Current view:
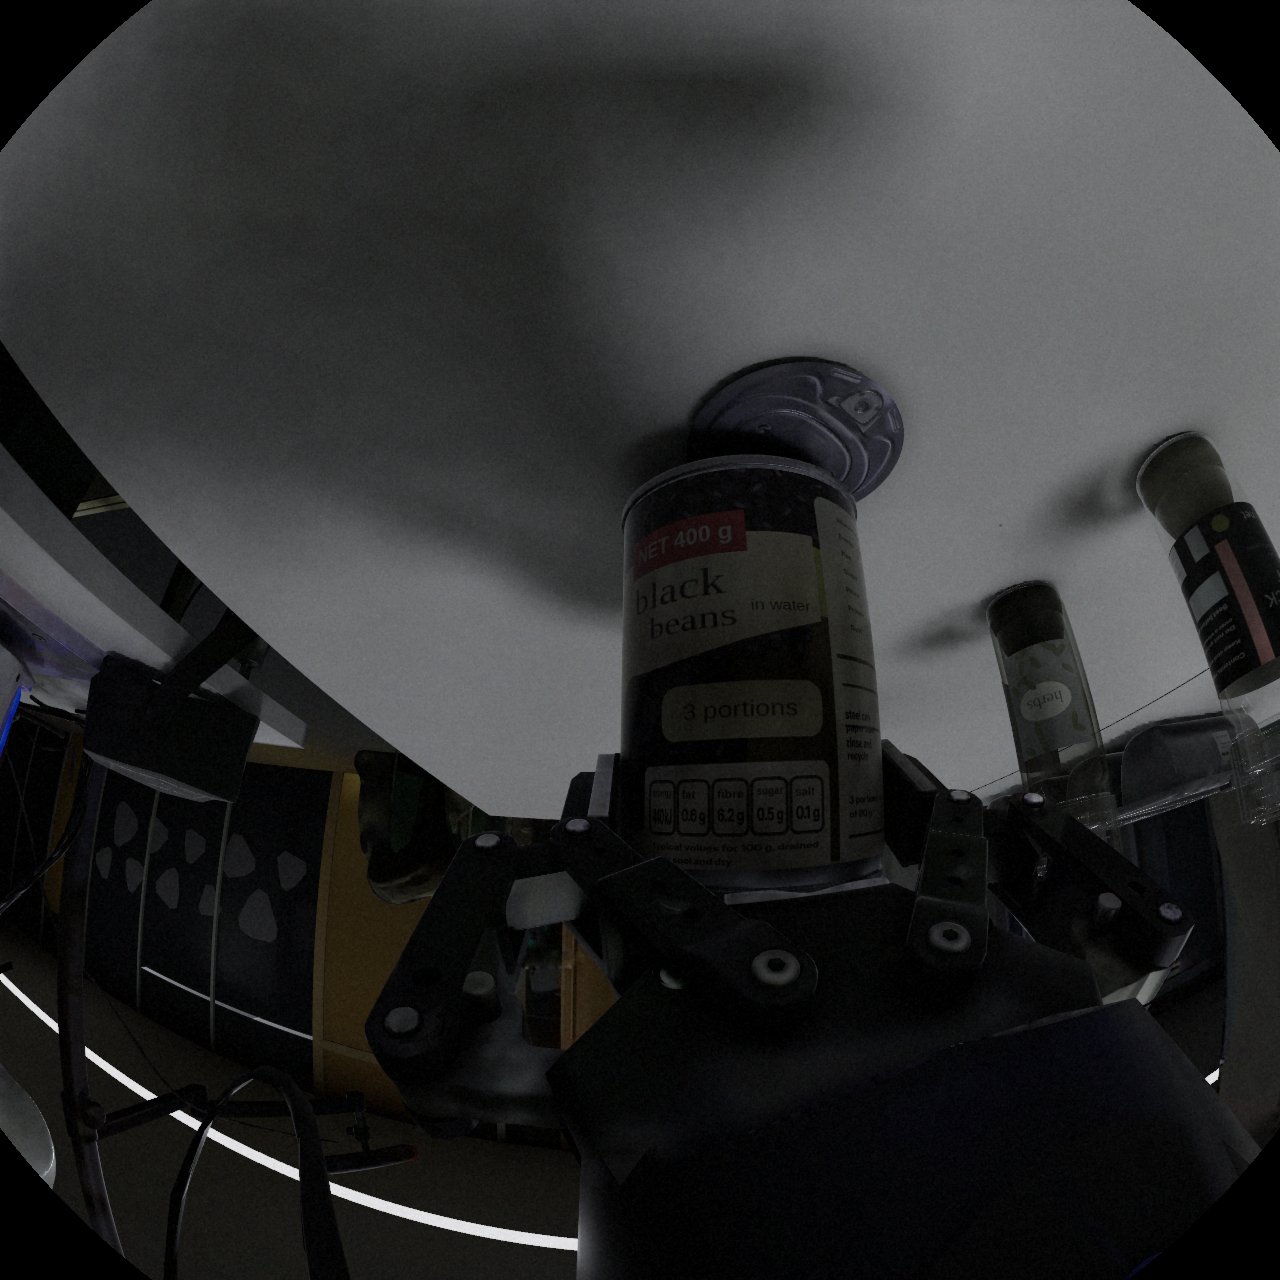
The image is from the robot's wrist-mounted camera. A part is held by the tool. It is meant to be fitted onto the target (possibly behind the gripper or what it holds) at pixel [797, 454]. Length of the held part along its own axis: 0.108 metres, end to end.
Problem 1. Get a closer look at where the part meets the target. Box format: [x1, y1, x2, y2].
[500, 250, 1280, 1030]
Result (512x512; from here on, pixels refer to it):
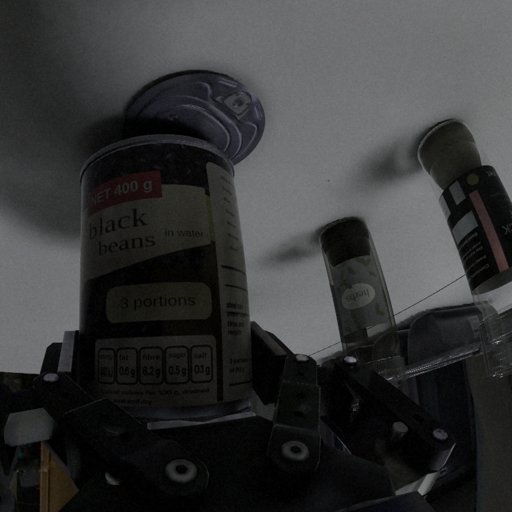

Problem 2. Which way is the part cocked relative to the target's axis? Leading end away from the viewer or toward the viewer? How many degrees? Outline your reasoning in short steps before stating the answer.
If it were straight, the part would be seen about 52° from end-on
It's seen about 61° from end-on
Its rear end leans 61 - 52 = 9° away from the viewer, so its leading end points toward the viewer
Final answer: toward, 9°

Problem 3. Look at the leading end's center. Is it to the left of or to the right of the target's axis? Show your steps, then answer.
Leading end at x=157, y=178, target at x=195, y=134
Gap along the axis ≈ 9.4 mm
Pushed straight on, it lands at x=155, y=163
Its miss has a component of 44.5 px to the left
Scale that way ≈ 2.07 px/mm
Offset = 44.5 / 2.07 = 21.5 mm
Final answer: left

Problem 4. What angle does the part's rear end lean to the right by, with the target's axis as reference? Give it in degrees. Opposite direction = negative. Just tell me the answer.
-3

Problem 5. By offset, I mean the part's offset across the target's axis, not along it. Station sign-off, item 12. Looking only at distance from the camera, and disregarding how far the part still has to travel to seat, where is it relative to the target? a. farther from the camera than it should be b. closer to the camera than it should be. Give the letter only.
a

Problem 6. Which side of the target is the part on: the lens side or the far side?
the far side
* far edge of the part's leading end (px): x=165, y=208
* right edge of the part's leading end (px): x=233, y=170
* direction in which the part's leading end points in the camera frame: [0.01, -0.96, 0.29]
